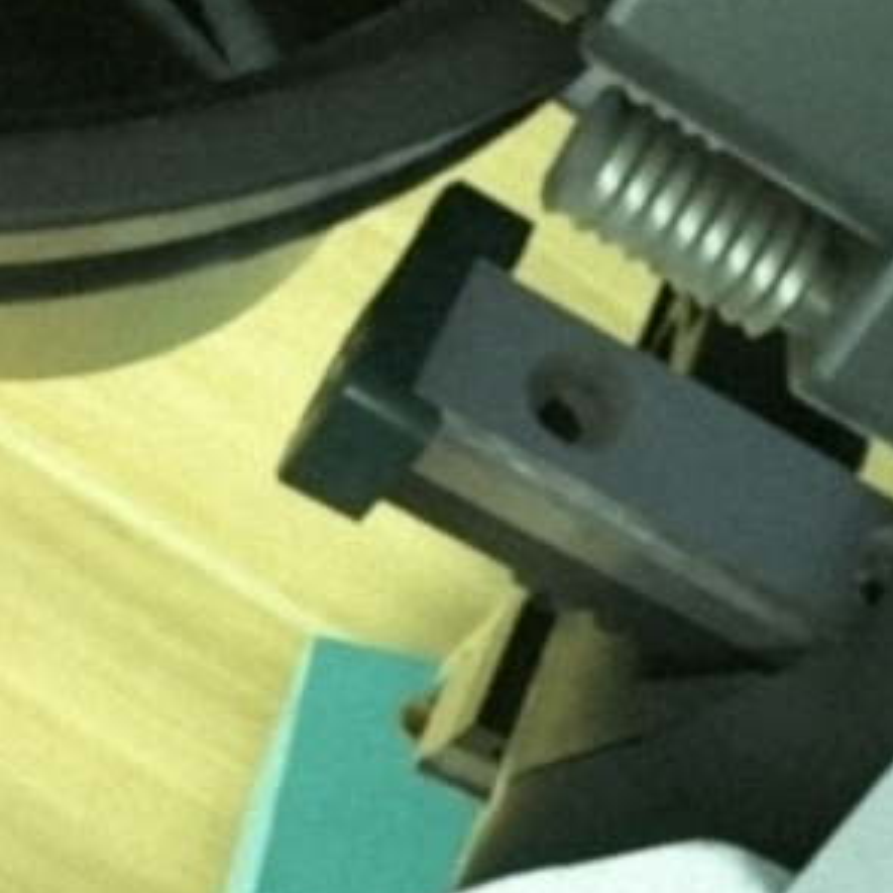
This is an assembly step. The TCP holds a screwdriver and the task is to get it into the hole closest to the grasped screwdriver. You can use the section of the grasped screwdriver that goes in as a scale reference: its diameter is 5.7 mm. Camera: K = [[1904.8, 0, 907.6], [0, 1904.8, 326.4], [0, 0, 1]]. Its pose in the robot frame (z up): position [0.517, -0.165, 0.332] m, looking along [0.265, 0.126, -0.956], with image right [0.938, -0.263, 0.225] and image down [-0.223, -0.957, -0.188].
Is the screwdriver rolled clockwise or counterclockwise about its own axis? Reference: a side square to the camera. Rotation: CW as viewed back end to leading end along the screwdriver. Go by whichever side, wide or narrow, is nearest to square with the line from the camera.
counterclockwise

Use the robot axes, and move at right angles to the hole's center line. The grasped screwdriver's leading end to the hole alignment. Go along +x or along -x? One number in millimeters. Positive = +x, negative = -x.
0.1

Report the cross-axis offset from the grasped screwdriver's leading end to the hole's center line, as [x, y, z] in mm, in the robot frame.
[0.1, -0.6, 0.3]

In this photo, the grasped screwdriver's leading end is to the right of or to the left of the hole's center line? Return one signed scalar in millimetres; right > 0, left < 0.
-0.4

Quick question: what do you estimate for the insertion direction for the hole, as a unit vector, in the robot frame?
[-0.36, -0.44, -0.82]

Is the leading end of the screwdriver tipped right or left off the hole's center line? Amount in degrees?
Unclear from this view: probably between 18° left and 12° right. I'd look again from closer, or from another side.

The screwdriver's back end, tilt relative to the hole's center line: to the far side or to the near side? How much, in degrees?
Hard to tell from this view: probably between 10° to the near side and 20° to the far side. A closer look or another angle would help.
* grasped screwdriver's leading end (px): (431, 701)
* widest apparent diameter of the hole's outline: 49 px
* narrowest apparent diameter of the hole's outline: 41 px
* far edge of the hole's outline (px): (434, 701)
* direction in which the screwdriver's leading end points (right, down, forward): [-0.58, 0.51, 0.64]
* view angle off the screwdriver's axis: 33°
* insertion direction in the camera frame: [-0.41, 0.65, 0.64]
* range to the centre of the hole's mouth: 27.8 cm
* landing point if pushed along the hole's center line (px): (424, 716)
